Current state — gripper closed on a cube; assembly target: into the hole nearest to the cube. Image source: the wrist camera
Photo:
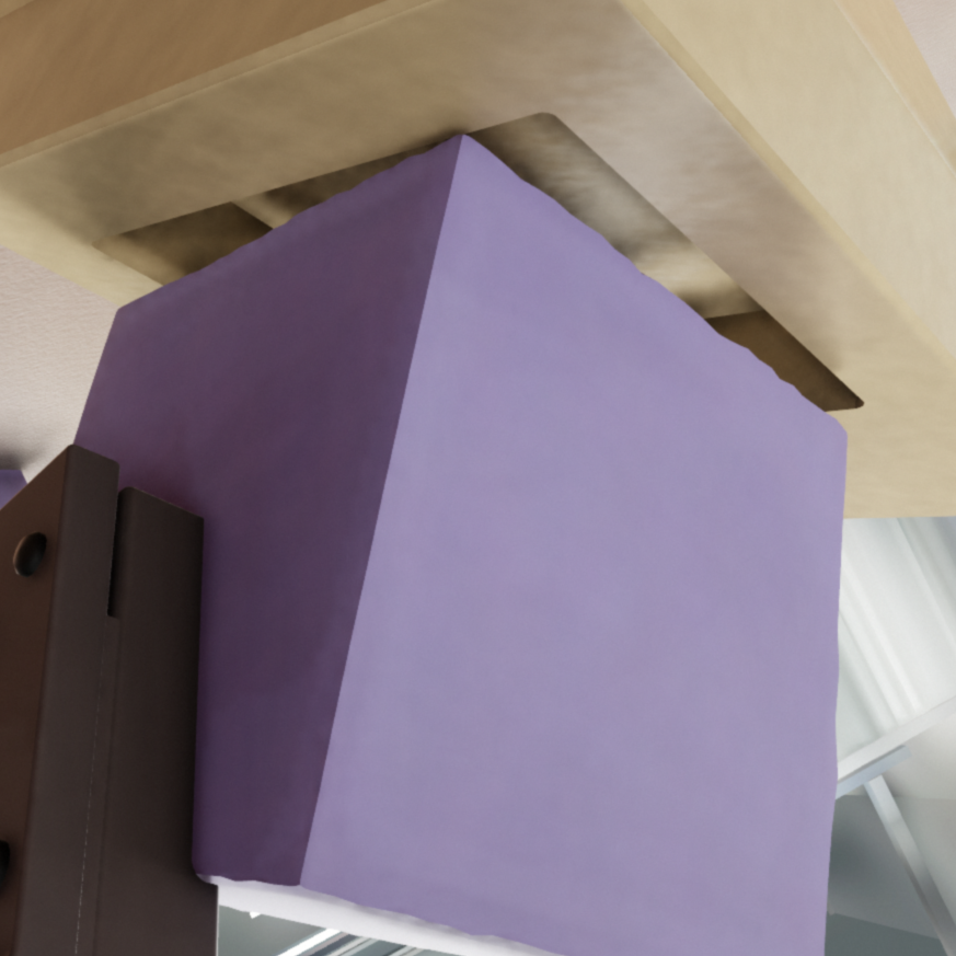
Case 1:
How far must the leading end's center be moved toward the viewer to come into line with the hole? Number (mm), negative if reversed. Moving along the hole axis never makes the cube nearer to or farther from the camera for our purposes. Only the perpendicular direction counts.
-0.4
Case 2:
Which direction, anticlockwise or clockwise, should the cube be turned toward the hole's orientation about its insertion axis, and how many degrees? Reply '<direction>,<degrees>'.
clockwise,8
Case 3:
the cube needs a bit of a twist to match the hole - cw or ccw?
cw
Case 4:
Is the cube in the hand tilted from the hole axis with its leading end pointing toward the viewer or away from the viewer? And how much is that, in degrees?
Away, 6 degrees
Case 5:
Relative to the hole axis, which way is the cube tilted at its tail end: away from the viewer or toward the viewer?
Toward
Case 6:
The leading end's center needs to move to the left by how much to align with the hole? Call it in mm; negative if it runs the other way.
-0.2
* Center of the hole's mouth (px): (484, 327)
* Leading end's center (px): (476, 365)
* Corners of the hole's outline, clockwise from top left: (85, 243), (550, 109), (870, 408), (449, 442)
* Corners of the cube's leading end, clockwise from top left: (115, 305), (464, 121), (857, 428), (483, 504)
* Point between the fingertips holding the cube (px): (382, 621)
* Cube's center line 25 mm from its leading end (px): (432, 578)
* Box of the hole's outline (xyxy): [85, 109, 870, 442]
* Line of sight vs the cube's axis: 63 degrees
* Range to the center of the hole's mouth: 14.1 cm
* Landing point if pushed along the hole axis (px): (483, 325)
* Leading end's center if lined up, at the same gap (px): (477, 366)
